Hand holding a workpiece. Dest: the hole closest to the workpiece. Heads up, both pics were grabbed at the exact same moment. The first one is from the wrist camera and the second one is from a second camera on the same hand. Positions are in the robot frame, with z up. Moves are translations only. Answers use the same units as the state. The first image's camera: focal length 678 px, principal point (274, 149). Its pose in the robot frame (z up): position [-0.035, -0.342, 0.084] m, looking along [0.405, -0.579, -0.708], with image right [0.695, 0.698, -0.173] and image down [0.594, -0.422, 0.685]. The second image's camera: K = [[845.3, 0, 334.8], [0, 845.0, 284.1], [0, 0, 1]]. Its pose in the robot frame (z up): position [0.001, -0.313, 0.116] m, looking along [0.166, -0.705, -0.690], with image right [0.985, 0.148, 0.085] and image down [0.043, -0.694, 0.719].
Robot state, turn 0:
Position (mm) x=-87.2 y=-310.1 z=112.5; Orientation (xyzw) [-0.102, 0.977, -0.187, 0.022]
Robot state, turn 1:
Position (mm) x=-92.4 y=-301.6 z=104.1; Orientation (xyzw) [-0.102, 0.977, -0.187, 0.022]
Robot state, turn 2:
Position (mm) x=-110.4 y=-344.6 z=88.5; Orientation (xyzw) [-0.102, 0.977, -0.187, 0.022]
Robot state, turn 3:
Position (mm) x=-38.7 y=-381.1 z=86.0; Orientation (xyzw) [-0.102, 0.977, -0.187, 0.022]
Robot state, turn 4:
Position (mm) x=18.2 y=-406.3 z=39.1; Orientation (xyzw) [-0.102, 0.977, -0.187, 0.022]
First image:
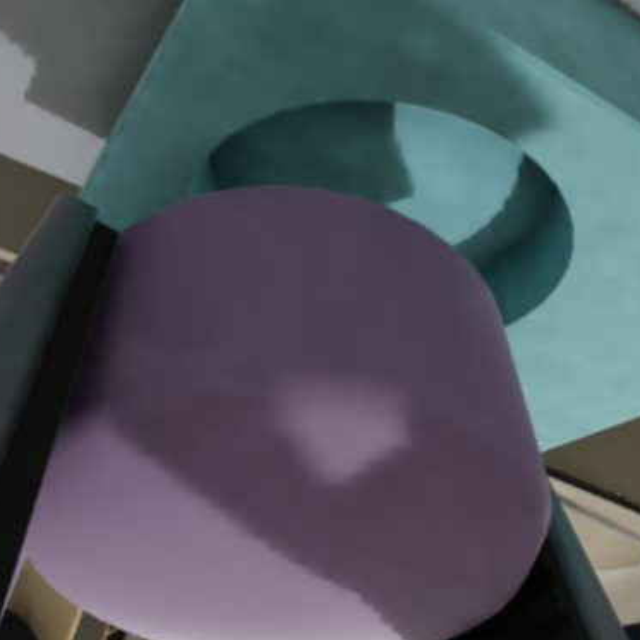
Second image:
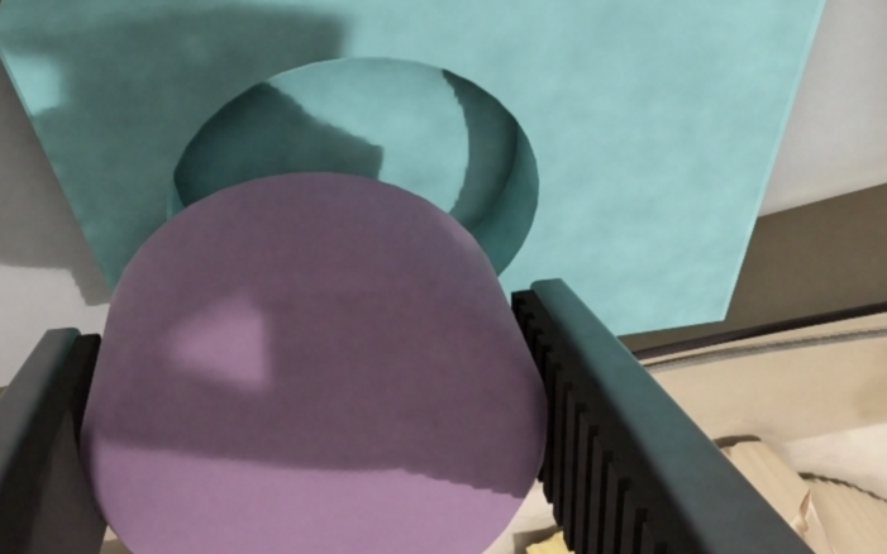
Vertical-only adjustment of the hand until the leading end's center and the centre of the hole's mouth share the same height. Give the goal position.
x=18.2 y=-406.3 z=19.9

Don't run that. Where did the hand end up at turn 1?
x=-92.4 y=-301.6 z=104.1
